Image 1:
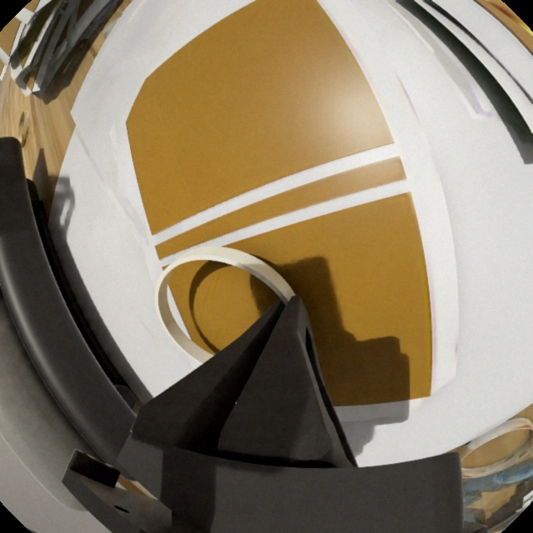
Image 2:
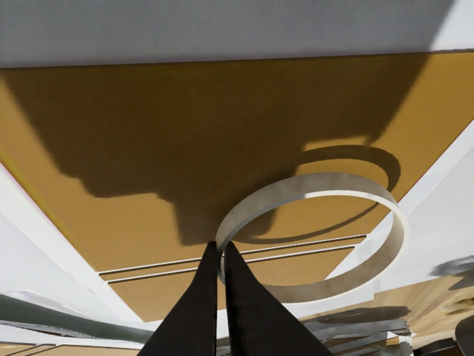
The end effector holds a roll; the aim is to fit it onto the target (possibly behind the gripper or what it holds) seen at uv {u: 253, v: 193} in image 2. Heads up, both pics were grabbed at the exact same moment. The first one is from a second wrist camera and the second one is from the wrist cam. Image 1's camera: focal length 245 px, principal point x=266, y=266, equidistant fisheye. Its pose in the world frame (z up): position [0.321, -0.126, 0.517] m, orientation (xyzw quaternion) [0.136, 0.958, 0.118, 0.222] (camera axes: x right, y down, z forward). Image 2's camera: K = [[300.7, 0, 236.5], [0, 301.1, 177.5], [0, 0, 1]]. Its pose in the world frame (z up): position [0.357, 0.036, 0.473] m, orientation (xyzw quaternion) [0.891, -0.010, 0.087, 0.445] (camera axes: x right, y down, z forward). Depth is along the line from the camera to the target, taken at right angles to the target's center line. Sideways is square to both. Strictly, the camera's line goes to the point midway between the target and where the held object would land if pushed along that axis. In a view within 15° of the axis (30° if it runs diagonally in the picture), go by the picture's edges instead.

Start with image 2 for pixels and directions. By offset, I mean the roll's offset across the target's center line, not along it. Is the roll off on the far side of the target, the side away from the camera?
Yes
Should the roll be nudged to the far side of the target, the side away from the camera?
No
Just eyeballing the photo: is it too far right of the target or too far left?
It's too far right.
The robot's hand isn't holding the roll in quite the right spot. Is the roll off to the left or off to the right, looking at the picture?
It's off to the right.
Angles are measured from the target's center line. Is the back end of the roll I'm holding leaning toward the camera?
Yes.
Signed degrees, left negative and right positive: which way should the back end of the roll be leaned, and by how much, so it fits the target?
+2°
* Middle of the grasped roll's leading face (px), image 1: x=227, y=316
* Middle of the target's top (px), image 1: x=287, y=336
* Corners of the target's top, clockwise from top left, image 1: x=159, y=267, x=411, y=190, x=431, y=397, x=221, y=400
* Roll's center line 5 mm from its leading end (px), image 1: x=224, y=322
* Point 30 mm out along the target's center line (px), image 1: x=266, y=369
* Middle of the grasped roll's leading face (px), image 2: x=305, y=241
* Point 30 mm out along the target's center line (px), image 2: x=270, y=265
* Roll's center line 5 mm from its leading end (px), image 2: x=308, y=250
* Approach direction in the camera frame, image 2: [-0.16, -0.79, 0.59]
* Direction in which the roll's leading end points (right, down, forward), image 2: [-0.08, -0.66, 0.75]
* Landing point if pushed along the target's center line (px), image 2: x=297, y=215
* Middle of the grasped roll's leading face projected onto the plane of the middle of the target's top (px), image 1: x=239, y=306
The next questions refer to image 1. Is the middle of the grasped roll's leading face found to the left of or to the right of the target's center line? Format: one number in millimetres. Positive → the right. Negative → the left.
-31.9
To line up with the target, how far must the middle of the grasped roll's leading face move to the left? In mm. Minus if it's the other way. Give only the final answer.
-31.9
